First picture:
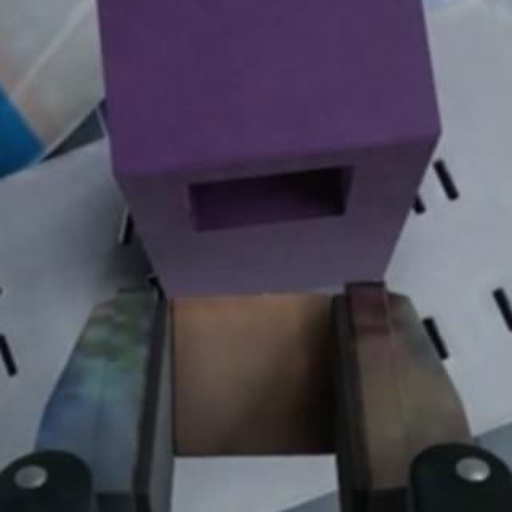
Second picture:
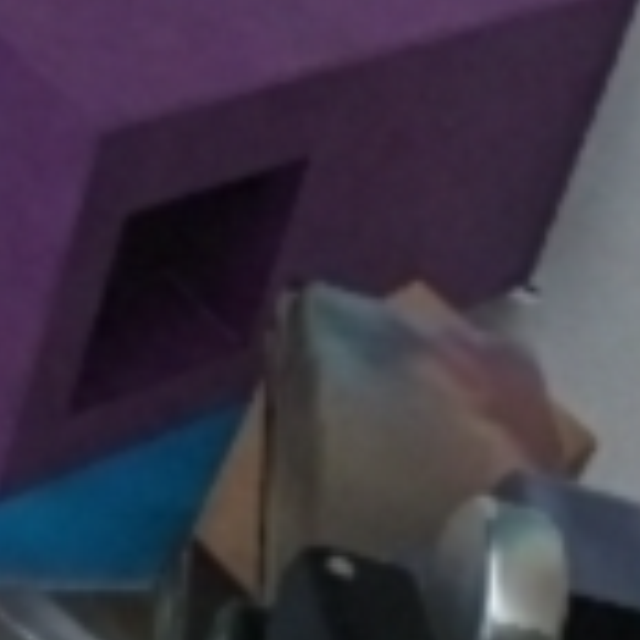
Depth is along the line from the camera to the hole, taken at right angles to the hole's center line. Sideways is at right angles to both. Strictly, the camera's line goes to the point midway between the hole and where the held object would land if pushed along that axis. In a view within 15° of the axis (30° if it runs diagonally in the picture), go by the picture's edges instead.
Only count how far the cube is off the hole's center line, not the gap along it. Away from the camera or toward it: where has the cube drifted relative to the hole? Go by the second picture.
Away from it

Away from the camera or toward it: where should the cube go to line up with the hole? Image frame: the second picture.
Toward it

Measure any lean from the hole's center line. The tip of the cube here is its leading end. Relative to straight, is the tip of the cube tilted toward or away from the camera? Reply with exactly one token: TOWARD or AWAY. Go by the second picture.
TOWARD

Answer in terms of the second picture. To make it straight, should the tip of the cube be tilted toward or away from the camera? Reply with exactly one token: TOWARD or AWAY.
AWAY
